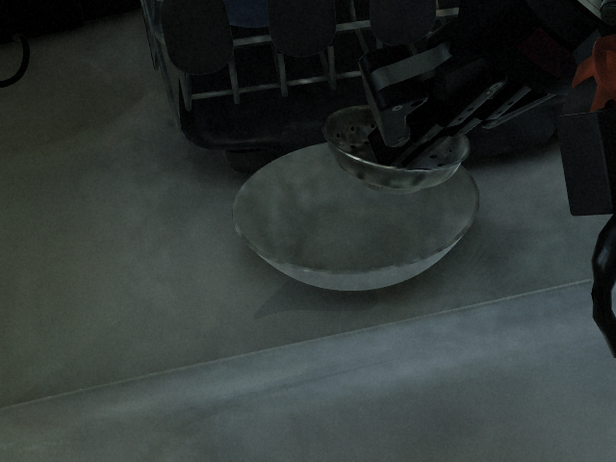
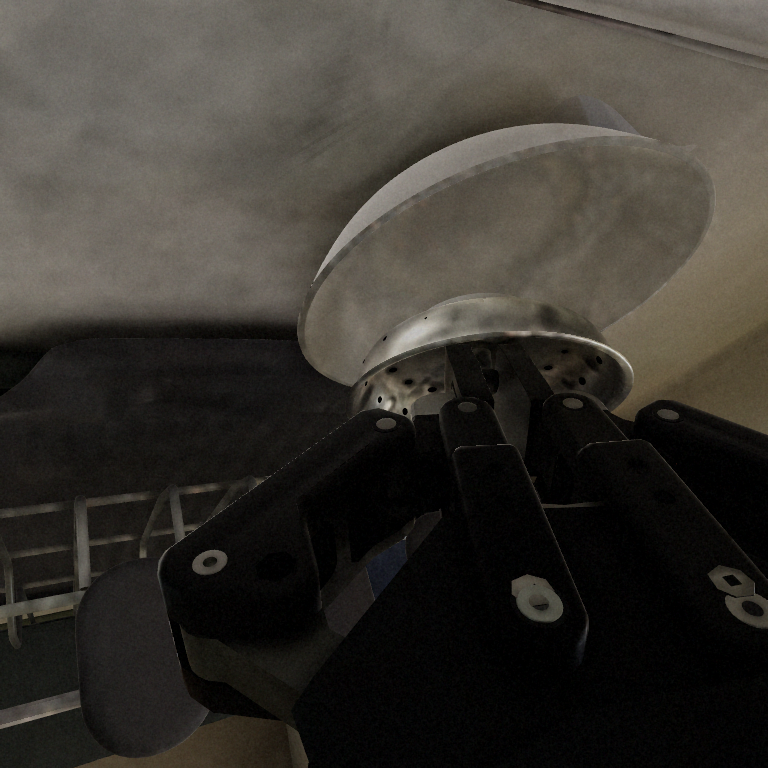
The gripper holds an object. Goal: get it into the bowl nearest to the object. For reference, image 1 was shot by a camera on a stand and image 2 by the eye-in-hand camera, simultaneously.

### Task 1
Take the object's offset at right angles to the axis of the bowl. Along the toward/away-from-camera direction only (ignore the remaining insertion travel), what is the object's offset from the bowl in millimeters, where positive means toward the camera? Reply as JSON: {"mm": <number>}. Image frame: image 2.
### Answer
{"mm": 16.6}
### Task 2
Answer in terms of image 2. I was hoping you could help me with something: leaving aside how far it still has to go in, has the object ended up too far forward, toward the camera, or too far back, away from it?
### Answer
forward
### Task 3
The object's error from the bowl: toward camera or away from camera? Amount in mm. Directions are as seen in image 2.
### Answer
Toward camera, 16.6 mm.
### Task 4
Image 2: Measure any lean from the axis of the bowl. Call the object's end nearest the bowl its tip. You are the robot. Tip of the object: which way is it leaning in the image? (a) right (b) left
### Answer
a
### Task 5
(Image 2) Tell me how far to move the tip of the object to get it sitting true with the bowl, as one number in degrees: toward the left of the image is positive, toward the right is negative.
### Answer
11°
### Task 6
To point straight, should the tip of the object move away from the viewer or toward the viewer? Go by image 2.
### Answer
toward
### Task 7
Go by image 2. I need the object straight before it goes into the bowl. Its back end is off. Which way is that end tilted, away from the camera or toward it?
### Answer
Toward the camera.
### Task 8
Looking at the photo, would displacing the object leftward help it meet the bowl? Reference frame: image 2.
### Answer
No
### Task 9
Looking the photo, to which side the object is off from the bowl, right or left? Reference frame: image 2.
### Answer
Left
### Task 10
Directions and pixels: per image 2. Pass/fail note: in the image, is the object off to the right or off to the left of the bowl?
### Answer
Off to the left
